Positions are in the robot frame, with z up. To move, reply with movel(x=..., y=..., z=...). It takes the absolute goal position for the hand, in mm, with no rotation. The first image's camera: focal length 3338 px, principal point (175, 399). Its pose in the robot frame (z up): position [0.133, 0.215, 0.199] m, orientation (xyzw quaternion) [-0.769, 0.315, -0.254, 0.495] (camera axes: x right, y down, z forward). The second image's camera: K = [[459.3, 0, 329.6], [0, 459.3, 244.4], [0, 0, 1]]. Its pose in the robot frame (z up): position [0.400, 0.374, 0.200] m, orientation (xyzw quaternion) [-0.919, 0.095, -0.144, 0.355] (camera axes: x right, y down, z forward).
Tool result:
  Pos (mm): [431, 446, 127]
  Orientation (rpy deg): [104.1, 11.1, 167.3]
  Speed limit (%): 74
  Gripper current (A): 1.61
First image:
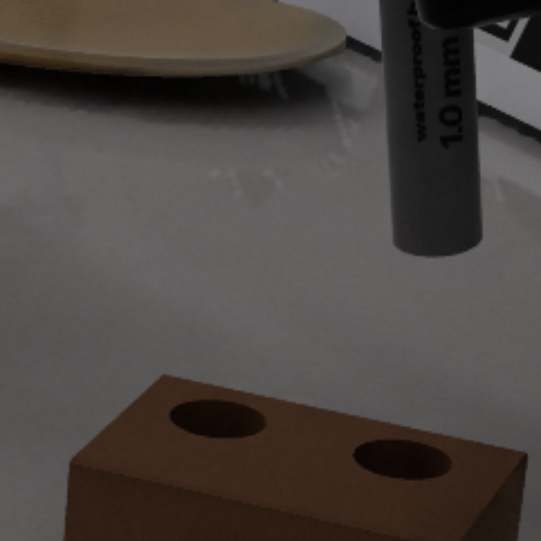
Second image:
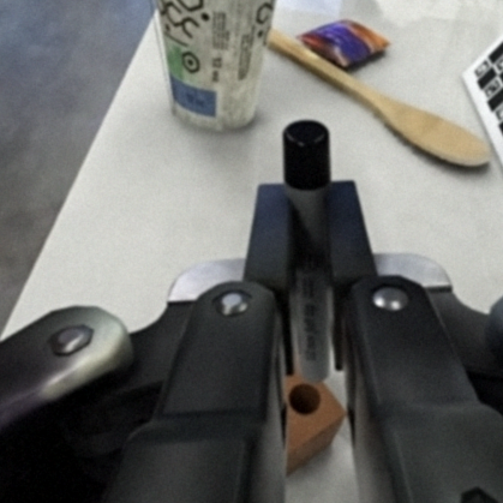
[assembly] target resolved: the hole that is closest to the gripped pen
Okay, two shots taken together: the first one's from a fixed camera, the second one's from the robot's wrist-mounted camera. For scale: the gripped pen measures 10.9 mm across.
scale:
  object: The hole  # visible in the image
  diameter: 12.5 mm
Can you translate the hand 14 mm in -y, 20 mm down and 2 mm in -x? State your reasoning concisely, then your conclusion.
Now at [431, 446, 127]
Move by [-2, -14, -20]
x: 431 - 2 = 429
y: 446 - 14 = 432
z: 127 - 20 = 107
=> movel(x=429, y=432, z=107)
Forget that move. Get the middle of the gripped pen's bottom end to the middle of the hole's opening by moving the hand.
movel(x=434, y=449, z=96)
